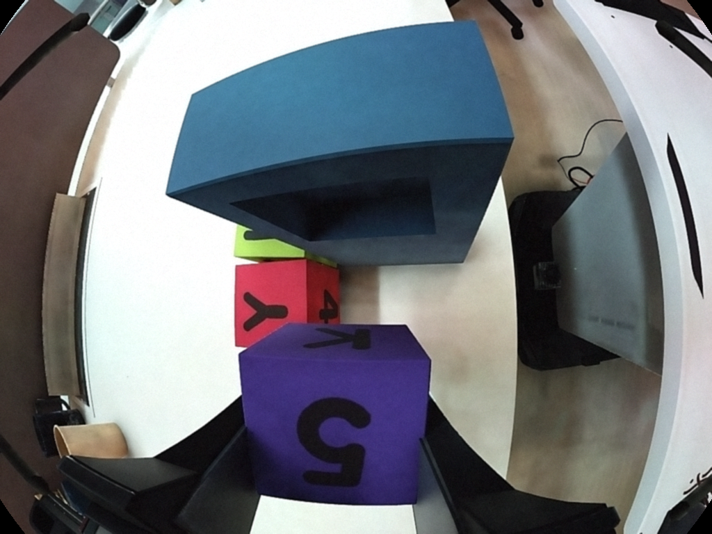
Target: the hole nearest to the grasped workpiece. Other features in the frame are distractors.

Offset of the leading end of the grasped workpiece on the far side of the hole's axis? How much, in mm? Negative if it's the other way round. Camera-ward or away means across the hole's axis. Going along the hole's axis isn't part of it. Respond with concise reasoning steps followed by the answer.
Leading end at (340, 337), hole at (348, 219)
Gap along the axis ≈ 36.5 mm
Pushed straight in, it lands at (341, 228)
Its miss has a component of 9.4 px farther from the camera
Scale that way ≈ 0.84 px/mm
Offset = 9.4 / 0.84 = 11.2 mm
=> 11.2
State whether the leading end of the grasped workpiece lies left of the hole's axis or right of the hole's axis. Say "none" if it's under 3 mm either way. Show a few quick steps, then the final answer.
Leading end at (340, 337), hole at (348, 219)
Gap along the axis ≈ 36.5 mm
Pushed straight in, it lands at (341, 228)
Its miss has a component of 7.3 px left
Scale that way ≈ 3.11 px/mm
Offset = 7.3 / 3.11 = 2.3 mm
=> none
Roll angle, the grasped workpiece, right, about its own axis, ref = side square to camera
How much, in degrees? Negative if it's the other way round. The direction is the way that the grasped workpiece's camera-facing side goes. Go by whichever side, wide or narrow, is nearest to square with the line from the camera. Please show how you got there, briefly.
Across its leading end, its midline runs from (267, 334) to (416, 337)
Square to the camera, that would run from (265, 335) to (414, 335)
So it's rolled about 5° left
=> -5
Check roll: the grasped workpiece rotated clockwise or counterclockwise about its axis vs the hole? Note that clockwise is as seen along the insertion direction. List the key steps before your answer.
Across its leading end, its midline runs from (267, 334) to (416, 337)
Matched to the hole, that would run from (275, 330) to (416, 341)
So it's rolled about 15° clockwise
=> clockwise
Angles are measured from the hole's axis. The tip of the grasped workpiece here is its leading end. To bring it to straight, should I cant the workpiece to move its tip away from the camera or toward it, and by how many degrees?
Tip away from the camera, 7°
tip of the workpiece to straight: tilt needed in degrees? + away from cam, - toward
+7°
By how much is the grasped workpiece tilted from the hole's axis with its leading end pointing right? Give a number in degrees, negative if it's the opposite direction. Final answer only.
0
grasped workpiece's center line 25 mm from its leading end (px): (340, 405)
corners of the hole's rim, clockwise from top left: (227, 203), (428, 176), (436, 234), (309, 241)
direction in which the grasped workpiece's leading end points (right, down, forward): [0.00, -1.00, 0.01]
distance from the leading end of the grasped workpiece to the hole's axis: 11.4 mm
